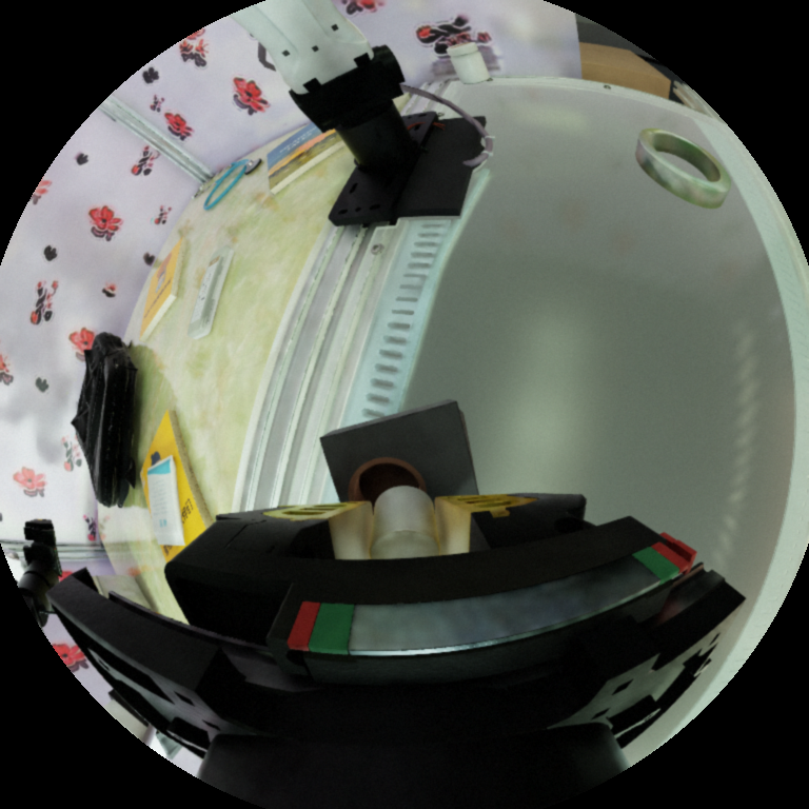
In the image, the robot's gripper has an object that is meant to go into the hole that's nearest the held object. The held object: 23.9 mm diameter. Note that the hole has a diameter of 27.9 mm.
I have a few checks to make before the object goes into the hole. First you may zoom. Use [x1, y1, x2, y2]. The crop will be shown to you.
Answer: [330, 430, 490, 590]
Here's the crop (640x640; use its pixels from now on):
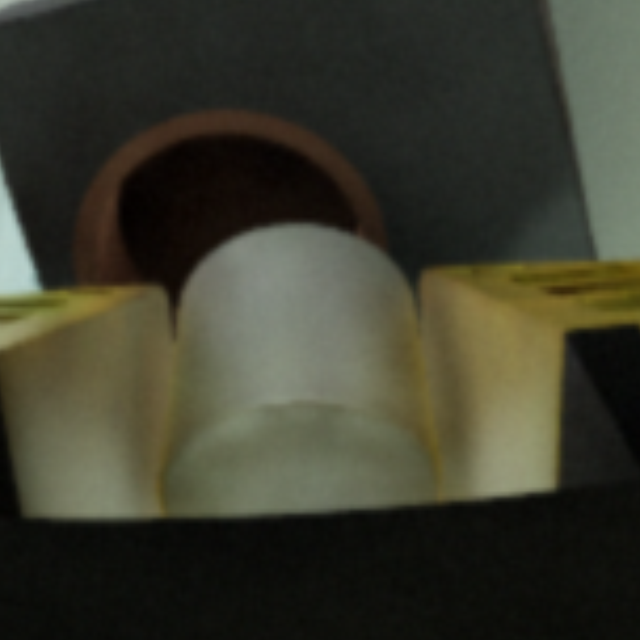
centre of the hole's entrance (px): (229, 262)
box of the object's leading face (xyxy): [178, 224, 414, 408]
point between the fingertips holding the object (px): (297, 336)
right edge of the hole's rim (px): (365, 272)
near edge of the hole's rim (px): (239, 133)
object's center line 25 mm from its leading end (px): (300, 496)
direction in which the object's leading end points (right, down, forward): [-0.01, -0.29, 0.96]
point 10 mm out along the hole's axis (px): (223, 299)
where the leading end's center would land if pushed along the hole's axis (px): (297, 308)
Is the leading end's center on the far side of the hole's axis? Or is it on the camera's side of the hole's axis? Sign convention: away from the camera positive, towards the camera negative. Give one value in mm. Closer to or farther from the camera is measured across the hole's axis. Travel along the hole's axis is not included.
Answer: 5
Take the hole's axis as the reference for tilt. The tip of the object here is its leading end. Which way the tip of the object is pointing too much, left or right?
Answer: It points too much to the left.
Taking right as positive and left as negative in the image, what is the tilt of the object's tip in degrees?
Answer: -2°
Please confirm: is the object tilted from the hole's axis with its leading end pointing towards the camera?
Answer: yes
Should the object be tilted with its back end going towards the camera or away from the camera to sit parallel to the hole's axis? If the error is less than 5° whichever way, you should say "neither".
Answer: towards
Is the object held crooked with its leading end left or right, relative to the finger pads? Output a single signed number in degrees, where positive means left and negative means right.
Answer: -1
